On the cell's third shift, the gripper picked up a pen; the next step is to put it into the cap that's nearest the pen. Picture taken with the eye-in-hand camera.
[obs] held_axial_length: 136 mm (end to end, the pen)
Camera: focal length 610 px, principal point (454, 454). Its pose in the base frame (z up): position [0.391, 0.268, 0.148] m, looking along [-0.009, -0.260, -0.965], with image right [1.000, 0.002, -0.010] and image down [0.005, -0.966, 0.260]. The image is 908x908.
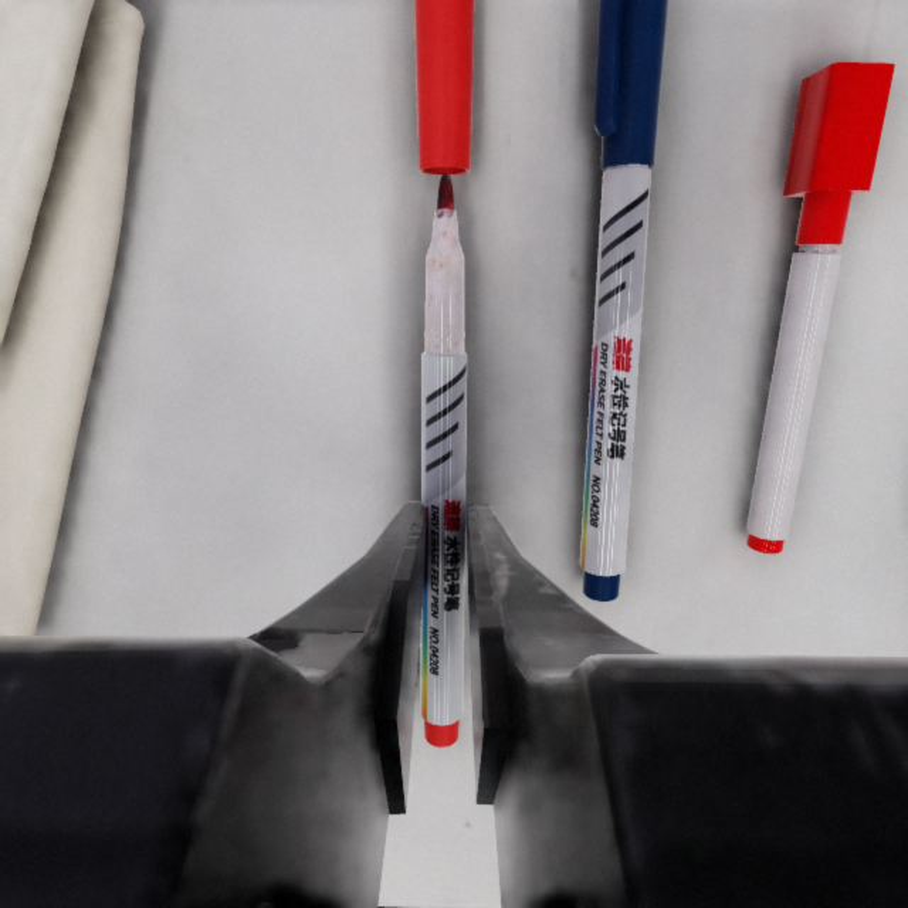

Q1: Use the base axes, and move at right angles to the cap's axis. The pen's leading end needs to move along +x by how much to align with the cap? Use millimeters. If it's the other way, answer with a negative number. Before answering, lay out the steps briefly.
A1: Move right ≈ -0.2 mm, along [1.00, 0.00, -0.02]
Move to the far side ≈ 4.3 mm, along [-0.02, 0.03, -1.00]
x: -0.2 × 1.0 + 4.3 × -0.02 = -0.3 mm
So: -0.3

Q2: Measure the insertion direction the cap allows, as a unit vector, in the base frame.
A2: [0.00, 1.00, 0.03]

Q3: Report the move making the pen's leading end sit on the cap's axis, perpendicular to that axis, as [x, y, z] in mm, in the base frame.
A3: [-0.3, 0.1, -4.3]

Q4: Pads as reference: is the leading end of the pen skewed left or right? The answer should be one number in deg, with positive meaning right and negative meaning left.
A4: 0

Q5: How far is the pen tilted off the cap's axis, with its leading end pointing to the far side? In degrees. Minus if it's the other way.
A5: 2

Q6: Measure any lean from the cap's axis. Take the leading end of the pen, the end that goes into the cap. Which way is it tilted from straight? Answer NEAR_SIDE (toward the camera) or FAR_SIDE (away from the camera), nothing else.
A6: FAR_SIDE

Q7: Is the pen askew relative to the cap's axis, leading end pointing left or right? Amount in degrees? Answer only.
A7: 1° right

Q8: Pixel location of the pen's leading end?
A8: (445, 174)

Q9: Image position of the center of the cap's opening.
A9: (444, 171)

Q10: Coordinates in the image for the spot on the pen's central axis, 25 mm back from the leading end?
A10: (444, 300)

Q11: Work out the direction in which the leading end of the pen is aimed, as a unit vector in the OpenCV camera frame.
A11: [0.01, -0.96, -0.26]

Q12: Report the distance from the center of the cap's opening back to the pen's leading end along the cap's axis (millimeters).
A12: 1.2

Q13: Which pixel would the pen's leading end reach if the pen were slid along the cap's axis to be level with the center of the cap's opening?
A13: (445, 167)

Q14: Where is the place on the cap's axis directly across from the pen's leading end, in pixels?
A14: (444, 177)
